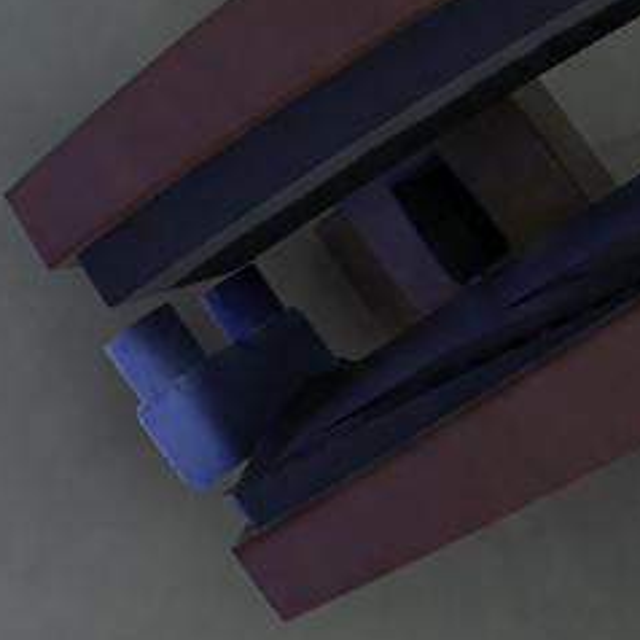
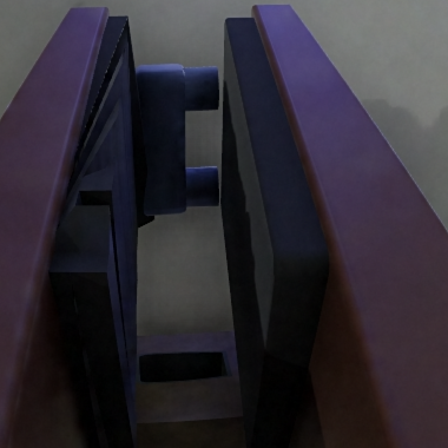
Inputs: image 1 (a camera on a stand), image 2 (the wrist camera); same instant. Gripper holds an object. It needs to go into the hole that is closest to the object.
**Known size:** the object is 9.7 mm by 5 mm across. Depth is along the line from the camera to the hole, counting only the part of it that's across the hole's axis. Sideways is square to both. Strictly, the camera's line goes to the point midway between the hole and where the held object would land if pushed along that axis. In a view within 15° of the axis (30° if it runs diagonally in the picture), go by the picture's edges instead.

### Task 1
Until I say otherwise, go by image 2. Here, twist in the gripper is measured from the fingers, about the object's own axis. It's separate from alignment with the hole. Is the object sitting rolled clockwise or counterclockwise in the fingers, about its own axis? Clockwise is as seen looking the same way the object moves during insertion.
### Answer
Counterclockwise

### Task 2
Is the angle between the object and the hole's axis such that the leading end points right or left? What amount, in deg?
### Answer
Right, 1°

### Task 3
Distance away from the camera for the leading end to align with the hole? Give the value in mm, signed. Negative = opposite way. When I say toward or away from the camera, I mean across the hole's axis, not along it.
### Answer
-8.2

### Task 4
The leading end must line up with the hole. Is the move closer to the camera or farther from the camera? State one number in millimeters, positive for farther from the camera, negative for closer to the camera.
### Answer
-8.2

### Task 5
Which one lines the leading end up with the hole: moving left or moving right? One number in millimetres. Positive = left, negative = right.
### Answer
-0.2

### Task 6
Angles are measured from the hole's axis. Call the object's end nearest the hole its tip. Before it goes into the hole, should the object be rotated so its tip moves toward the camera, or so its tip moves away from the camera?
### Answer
It should be rotated so its tip moves toward the camera.
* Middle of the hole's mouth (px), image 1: (449, 220)
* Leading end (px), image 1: (283, 327)
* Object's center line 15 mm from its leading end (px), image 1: (191, 391)
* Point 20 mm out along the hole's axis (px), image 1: (359, 274)
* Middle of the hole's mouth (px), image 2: (181, 366)
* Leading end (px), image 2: (178, 209)
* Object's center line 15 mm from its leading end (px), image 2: (175, 94)
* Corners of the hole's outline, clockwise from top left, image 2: (137, 354), (221, 350), (229, 377), (138, 382)
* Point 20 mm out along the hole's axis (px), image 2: (180, 220)
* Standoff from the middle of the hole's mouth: 18.1 mm
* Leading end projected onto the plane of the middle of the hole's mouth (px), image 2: (179, 330)
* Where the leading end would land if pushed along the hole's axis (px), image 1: (375, 269)
